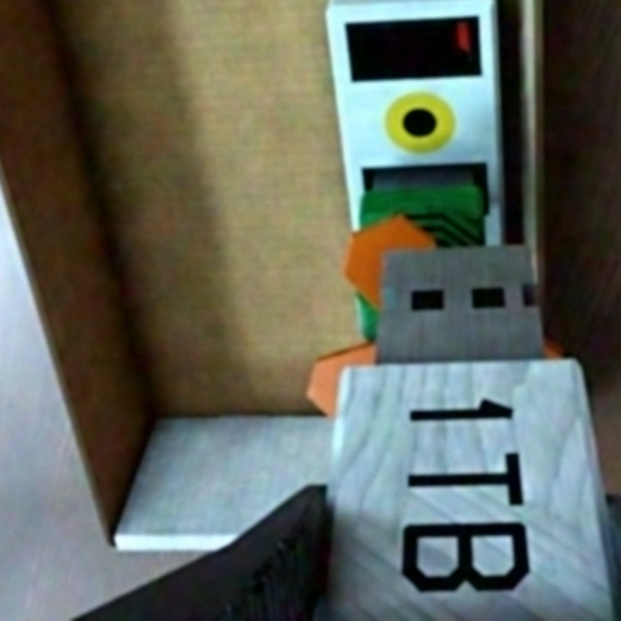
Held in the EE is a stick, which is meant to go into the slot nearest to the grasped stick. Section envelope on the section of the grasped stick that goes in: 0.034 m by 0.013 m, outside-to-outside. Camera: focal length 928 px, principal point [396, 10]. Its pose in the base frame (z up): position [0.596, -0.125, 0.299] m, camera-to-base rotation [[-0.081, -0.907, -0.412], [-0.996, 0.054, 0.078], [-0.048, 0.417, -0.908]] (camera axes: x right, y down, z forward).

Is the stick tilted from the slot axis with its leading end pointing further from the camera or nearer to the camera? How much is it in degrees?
nearer, 1°
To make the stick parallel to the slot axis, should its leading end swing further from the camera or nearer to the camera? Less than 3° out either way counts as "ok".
ok
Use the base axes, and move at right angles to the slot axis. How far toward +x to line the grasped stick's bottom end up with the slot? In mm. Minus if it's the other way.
10.5
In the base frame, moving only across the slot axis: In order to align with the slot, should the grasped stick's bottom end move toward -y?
no
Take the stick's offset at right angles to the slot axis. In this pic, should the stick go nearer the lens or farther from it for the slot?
Nearer
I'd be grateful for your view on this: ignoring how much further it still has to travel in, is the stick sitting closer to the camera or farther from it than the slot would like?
farther
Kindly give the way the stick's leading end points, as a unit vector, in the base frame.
[0.02, 0.01, -1.00]
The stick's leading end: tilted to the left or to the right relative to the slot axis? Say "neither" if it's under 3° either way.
neither
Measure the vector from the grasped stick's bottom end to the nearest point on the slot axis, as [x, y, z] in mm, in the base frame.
[10.5, 12.4, 0.0]
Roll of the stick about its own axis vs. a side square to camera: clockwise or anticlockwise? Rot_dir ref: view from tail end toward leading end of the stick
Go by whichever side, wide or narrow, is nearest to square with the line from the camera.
anticlockwise
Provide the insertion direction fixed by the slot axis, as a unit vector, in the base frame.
[0.00, 0.00, -1.00]
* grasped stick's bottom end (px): [457, 265]
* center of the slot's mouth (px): [413, 49]
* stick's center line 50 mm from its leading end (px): [463, 448]
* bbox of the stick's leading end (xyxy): [384, 241, 529, 288]
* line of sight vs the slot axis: 27°
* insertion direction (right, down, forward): [0.05, -0.42, 0.91]
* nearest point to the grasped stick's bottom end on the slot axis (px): [401, 230]
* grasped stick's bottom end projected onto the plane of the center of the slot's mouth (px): [454, 76]
